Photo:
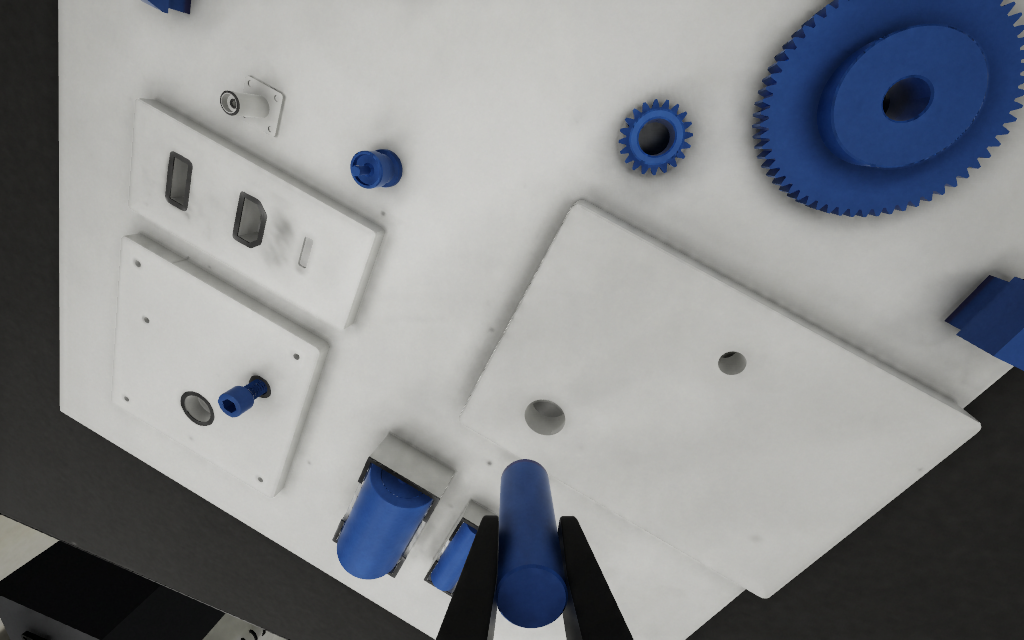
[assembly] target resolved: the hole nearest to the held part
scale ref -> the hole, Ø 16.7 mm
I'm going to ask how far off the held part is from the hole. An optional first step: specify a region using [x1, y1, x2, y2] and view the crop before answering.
[340, 320, 660, 640]
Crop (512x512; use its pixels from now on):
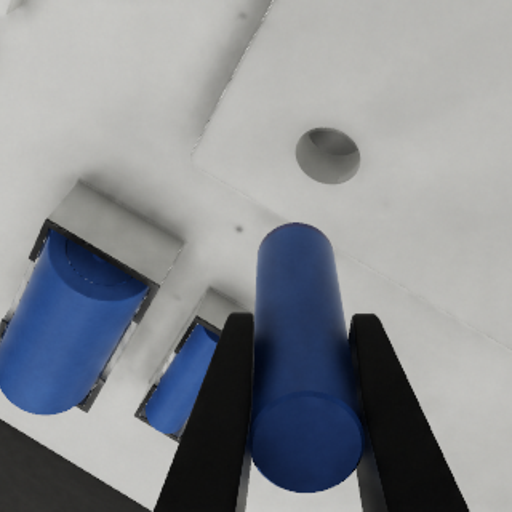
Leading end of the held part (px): (295, 257)
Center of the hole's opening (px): (327, 156)
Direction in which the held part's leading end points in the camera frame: [-0.01, -0.15, 0.99]
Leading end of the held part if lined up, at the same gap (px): (294, 257)
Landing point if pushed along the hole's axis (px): (328, 156)

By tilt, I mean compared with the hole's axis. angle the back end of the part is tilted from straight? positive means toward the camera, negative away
+16°

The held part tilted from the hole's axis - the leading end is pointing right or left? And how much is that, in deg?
Left, 11 degrees

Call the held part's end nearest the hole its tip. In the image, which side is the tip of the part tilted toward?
Left

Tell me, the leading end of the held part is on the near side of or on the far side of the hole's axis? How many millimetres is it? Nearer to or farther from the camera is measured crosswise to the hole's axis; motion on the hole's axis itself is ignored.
Near side, 0.1 mm
